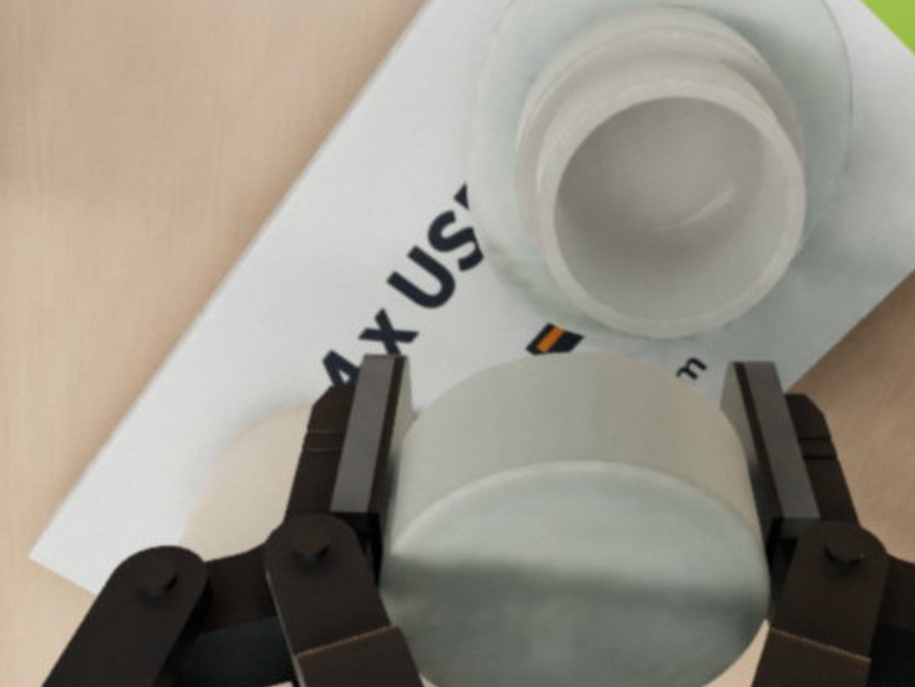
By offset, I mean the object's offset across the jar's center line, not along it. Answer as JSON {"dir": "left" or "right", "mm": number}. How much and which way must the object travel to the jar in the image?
{"dir": "right", "mm": 21.5}
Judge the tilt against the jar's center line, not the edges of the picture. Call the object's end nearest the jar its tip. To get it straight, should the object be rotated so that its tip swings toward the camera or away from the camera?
Away from the camera
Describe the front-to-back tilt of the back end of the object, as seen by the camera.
Leaning away from the camera
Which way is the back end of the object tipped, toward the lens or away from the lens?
Away from the lens
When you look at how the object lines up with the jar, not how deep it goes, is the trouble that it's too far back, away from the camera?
Yes
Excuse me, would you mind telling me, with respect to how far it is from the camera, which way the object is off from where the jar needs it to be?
Too far from the camera
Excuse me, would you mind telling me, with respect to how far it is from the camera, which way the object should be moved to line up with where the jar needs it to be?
Nearer the camera
